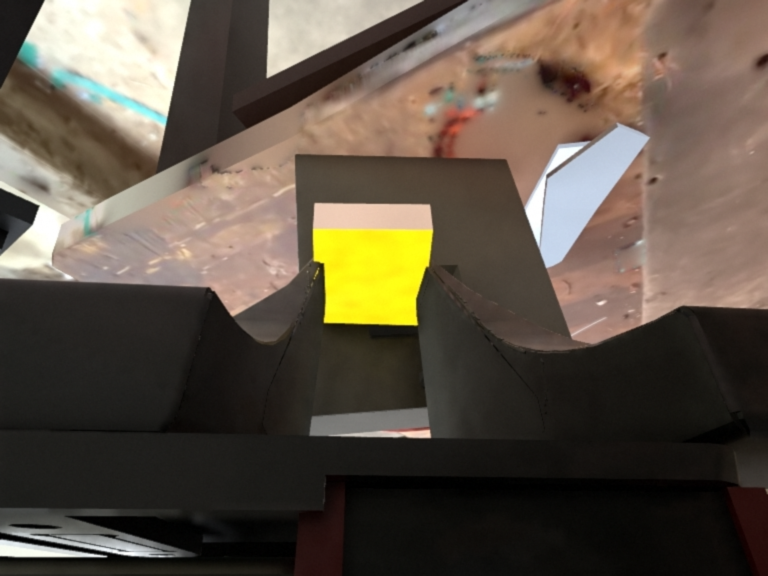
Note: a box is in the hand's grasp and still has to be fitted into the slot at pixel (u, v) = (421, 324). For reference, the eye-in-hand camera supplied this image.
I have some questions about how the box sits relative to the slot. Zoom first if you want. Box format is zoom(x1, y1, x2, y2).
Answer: zoom(150, 120, 520, 490)
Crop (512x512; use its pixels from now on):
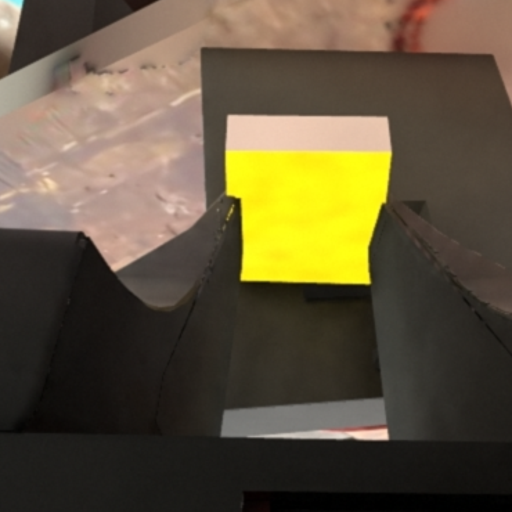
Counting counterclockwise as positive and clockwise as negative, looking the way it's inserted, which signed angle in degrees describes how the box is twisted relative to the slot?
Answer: -5°
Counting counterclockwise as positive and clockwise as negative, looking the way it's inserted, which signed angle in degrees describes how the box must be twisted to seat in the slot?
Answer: 5°
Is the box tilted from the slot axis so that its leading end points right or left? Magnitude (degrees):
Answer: Right, 1 degree
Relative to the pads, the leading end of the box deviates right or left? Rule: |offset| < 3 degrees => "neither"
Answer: neither
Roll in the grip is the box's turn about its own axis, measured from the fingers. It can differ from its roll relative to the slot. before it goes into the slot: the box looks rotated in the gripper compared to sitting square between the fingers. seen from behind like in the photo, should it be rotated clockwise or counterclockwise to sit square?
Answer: clockwise
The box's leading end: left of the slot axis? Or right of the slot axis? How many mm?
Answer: Left, 19 mm
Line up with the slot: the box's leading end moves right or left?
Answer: Right
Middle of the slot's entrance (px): (375, 282)
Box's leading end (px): (303, 266)
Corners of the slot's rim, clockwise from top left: (300, 269), (441, 264), (449, 295), (304, 302)
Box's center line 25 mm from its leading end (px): (314, 212)
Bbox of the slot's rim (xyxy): [300, 264, 449, 302]
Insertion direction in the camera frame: [-0.14, 0.53, 0.83]
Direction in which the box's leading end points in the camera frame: [-0.13, 0.53, 0.84]
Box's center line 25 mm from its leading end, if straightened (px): (315, 212)
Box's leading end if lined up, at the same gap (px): (376, 281)
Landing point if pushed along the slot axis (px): (302, 268)
